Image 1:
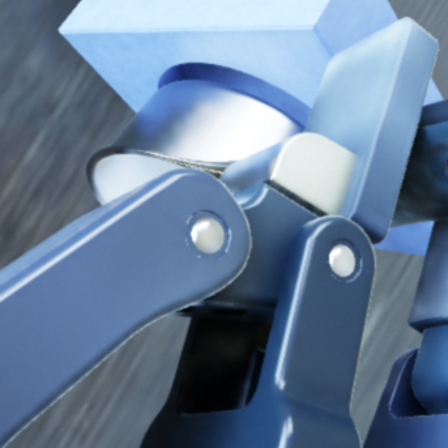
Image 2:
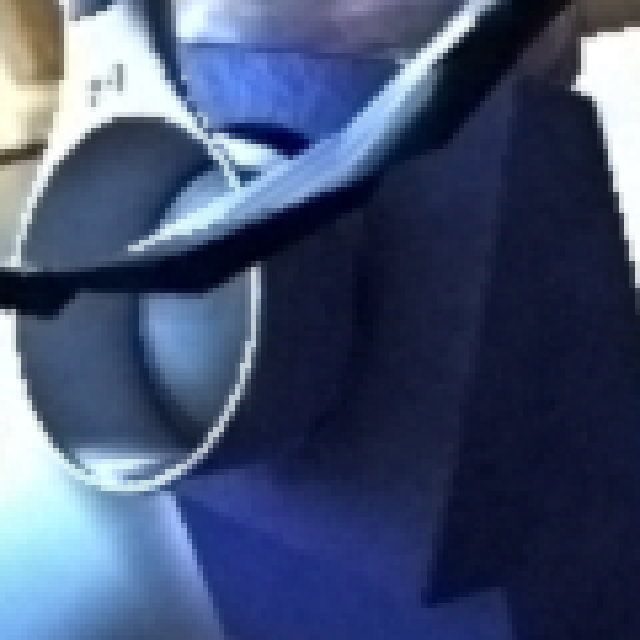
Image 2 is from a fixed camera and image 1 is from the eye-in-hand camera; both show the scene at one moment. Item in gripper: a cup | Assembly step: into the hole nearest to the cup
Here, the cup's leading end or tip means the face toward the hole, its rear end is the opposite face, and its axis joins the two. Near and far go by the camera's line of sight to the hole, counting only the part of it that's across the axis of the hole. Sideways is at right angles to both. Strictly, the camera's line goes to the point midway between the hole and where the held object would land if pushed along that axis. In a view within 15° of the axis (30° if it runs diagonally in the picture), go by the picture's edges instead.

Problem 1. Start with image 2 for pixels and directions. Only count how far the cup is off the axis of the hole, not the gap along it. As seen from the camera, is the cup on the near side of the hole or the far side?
near

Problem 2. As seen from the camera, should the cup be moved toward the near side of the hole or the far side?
far

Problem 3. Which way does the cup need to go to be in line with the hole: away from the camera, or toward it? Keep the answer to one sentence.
It needs to go away from the camera.

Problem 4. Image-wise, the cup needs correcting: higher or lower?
Higher

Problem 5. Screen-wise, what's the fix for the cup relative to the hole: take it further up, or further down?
Take it further up on the screen.

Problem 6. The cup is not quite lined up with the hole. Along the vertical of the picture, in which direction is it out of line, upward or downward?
Downward

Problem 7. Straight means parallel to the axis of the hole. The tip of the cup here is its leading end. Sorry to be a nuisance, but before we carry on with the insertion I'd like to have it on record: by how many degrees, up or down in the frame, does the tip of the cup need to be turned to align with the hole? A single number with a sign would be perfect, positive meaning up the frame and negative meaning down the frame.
+2°

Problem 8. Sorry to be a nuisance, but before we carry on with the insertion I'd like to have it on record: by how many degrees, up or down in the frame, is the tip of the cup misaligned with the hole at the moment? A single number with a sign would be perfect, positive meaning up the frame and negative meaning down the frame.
-2°
